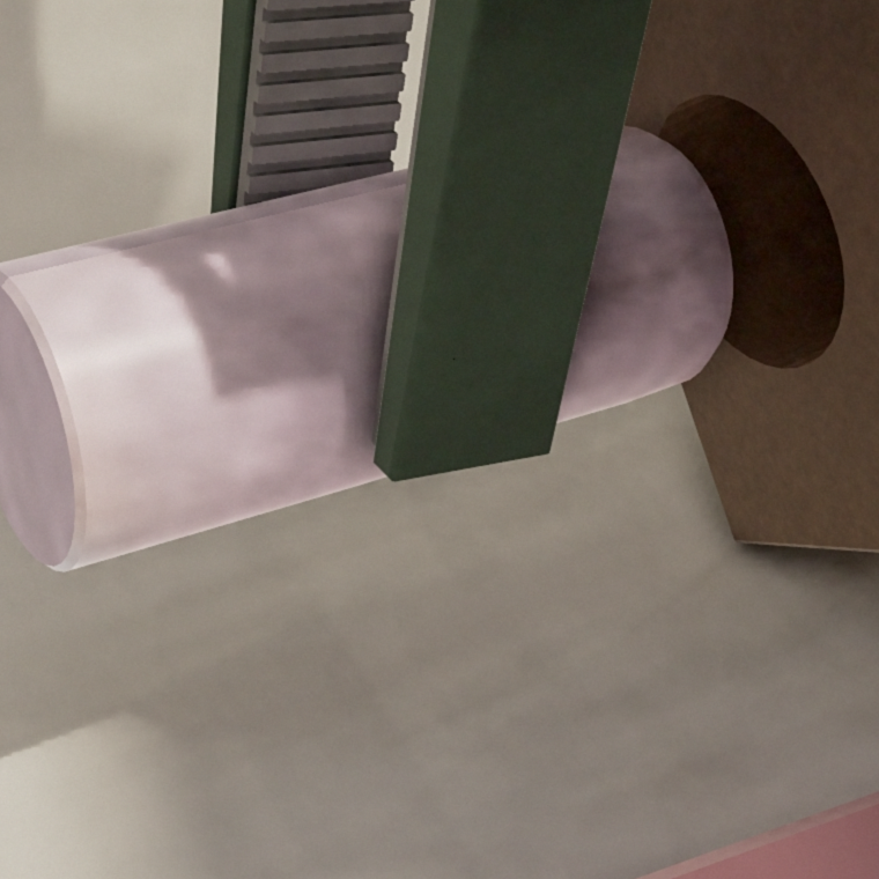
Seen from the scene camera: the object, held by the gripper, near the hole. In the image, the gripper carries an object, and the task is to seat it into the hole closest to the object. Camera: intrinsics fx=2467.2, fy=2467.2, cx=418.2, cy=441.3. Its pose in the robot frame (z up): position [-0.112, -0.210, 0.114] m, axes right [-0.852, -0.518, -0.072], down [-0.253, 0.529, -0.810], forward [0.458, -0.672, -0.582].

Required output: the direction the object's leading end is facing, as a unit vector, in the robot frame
[-0.47, -0.87, -0.11]
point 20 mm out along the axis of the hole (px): (627, 286)
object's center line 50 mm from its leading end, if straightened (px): (362, 386)
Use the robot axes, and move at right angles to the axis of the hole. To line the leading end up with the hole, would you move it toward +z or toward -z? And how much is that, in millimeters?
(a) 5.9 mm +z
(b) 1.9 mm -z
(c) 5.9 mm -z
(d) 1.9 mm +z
a
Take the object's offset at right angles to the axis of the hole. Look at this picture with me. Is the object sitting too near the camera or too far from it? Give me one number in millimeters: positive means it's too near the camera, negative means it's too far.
-12.3 mm
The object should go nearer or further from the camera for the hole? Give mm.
Nearer, 12.3 mm.
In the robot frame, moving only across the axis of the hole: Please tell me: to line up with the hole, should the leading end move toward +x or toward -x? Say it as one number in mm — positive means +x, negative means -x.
-10.1
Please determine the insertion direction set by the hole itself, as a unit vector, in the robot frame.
[-0.41, -0.91, 0.00]
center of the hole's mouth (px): (744, 233)
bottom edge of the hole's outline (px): (803, 366)
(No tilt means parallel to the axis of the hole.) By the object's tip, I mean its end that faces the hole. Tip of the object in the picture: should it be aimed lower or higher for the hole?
higher
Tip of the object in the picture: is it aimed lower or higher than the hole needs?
lower
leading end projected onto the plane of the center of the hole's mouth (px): (691, 238)
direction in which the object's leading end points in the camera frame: [0.86, -0.25, 0.44]
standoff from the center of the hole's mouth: 5.1 mm
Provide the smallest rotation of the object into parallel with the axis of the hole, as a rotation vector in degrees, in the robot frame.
[-6, 3, 5]
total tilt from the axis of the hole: 8 degrees
